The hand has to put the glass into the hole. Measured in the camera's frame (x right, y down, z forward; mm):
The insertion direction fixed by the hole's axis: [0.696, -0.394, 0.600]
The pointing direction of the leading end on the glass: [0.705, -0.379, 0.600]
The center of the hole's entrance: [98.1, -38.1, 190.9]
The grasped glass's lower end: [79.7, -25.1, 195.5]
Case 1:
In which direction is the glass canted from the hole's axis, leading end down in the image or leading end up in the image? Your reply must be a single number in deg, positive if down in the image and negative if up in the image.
1
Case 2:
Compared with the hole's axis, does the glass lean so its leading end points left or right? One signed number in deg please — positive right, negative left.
1
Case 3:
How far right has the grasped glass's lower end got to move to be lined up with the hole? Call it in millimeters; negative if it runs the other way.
10.9
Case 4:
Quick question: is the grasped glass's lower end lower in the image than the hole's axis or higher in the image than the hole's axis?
Lower
